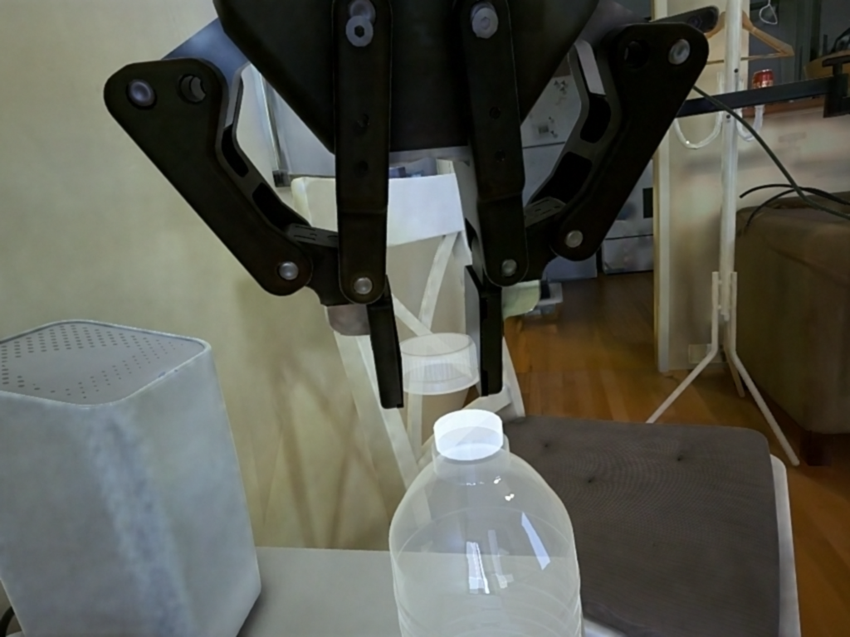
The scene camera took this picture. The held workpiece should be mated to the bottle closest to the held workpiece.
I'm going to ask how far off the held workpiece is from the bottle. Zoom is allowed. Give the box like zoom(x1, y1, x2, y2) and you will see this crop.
zoom(340, 310, 530, 500)
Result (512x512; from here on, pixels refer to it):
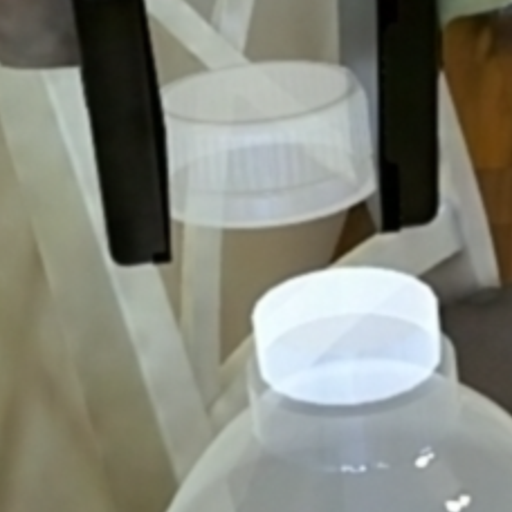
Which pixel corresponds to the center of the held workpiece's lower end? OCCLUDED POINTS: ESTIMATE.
(265, 181)
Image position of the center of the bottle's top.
(343, 306)
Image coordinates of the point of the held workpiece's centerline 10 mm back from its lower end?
(257, 102)
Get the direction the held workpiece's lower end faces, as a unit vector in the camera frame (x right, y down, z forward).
[0.10, 0.96, 0.24]
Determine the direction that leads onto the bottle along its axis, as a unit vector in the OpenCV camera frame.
[0.12, 0.96, 0.25]
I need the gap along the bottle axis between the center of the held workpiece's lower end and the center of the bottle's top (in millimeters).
15.3 mm
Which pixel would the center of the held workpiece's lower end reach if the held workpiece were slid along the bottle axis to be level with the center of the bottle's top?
(279, 298)
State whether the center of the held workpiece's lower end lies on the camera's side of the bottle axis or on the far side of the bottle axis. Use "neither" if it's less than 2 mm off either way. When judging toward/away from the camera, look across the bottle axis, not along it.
Far side
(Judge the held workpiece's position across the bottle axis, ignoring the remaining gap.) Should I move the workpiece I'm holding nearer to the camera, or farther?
I should move it nearer.
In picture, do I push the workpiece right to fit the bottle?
Yes
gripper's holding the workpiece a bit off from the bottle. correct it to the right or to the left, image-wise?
to the right
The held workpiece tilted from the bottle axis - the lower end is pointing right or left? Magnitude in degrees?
Left, 1°
